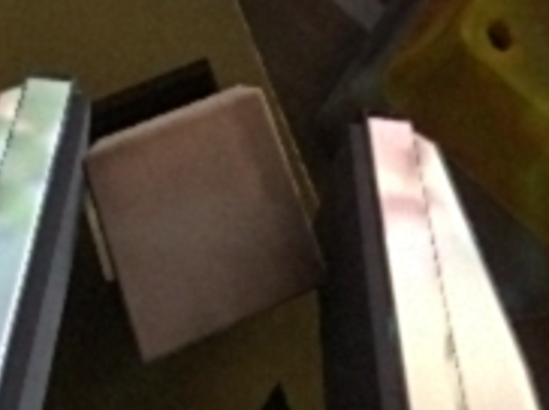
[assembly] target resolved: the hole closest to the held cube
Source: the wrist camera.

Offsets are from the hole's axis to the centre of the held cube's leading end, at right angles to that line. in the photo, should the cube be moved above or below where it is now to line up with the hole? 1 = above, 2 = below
1
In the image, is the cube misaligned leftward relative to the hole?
No
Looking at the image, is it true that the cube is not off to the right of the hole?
No
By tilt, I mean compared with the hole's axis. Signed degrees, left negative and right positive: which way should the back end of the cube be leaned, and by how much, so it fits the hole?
-3.6°
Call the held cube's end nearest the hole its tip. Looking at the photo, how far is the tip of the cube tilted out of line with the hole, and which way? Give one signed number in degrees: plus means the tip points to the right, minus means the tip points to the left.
-3.6°
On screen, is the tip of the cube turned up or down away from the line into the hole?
up
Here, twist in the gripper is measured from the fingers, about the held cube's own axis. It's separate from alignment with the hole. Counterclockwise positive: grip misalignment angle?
+26.5°
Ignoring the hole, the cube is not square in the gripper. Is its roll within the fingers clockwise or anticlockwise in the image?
Anticlockwise
